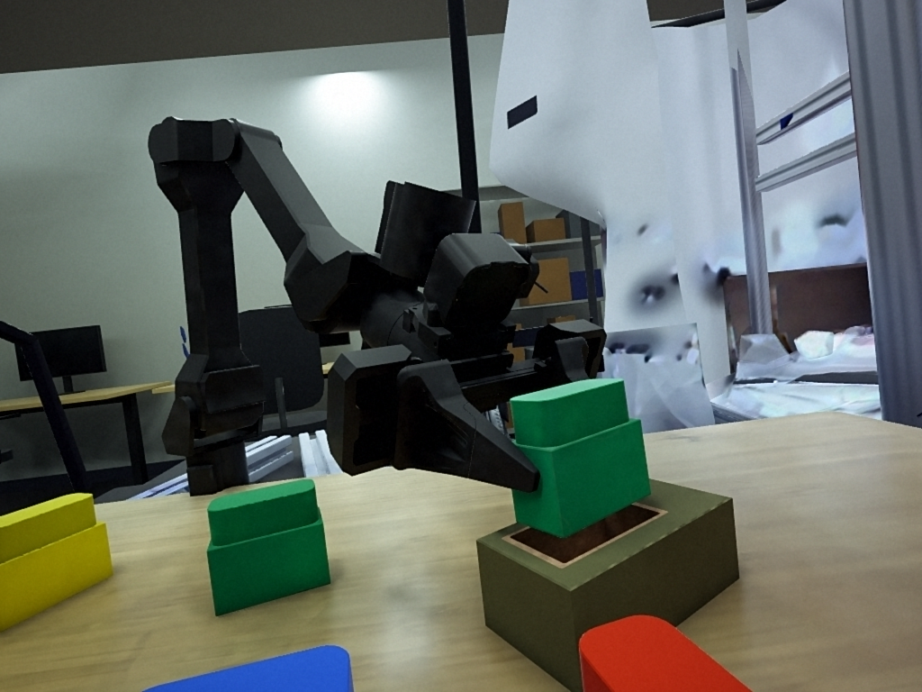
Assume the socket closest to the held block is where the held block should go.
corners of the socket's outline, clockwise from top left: [508, 537], [602, 495], [661, 513], [564, 563]
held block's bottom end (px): [585, 507]
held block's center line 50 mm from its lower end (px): [570, 405]
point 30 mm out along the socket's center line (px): [580, 464]
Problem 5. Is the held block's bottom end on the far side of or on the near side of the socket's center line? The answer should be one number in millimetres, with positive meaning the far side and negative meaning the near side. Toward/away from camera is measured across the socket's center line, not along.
-0.8
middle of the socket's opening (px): [586, 524]
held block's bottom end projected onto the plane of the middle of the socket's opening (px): [586, 525]
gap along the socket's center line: 9.0 mm
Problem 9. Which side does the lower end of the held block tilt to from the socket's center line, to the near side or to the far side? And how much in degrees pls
near side, 1.5°
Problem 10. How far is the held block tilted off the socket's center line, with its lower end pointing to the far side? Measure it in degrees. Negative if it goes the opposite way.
-1.5
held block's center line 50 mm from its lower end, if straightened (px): [574, 405]
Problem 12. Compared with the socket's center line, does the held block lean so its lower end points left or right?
right
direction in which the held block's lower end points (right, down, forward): [0.14, 0.99, 0.01]
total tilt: 2.7°
